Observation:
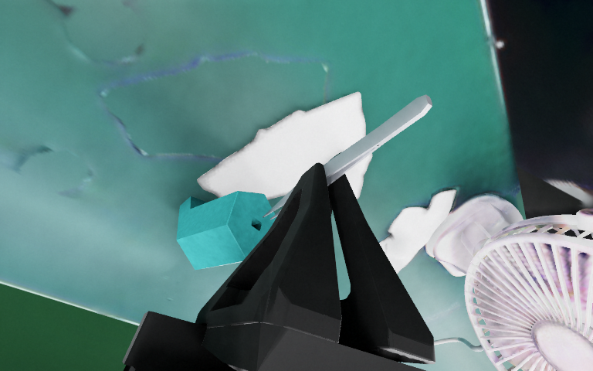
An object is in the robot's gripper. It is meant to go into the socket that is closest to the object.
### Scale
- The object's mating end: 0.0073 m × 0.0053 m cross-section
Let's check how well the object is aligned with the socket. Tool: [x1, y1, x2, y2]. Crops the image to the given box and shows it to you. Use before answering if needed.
[240, 160, 340, 260]
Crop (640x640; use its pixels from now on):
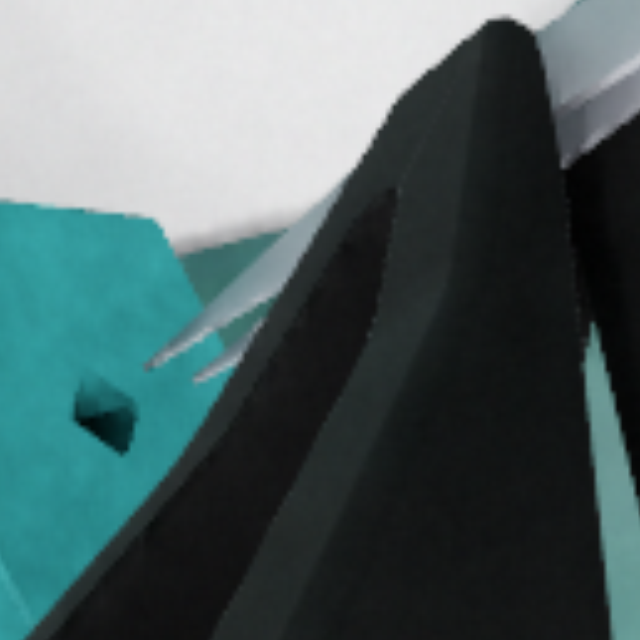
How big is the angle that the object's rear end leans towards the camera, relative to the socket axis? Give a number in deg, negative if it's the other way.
19
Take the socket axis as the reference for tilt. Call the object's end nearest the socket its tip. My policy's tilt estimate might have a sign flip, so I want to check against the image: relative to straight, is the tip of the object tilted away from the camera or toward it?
The tip is tilted away from the camera.
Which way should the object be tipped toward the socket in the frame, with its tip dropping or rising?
rising
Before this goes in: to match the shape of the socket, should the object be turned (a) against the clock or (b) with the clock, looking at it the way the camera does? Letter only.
b
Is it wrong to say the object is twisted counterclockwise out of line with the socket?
No
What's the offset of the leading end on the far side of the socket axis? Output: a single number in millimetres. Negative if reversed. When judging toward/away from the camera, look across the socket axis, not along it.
7.0
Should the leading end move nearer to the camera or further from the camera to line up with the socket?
Nearer
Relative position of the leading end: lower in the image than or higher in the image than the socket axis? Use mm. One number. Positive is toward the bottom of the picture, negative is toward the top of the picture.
-1.8
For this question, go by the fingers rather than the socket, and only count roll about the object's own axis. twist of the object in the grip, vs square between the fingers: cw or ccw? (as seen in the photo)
ccw
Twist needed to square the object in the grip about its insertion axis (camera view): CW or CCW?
CW
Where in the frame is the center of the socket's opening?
(105, 411)
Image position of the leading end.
(170, 374)
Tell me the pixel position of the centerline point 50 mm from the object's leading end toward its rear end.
(462, 162)
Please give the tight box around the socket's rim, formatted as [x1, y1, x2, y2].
[69, 363, 140, 459]
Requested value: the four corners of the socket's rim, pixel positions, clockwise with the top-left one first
(84, 363), (140, 405), (126, 459), (69, 418)
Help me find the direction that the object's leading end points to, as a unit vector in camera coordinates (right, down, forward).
[-0.53, 0.41, 0.74]
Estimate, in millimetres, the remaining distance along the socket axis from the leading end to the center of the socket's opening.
2.9 mm
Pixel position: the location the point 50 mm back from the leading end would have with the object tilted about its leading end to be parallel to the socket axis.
(623, 245)
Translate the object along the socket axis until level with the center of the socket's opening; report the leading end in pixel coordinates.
(148, 380)
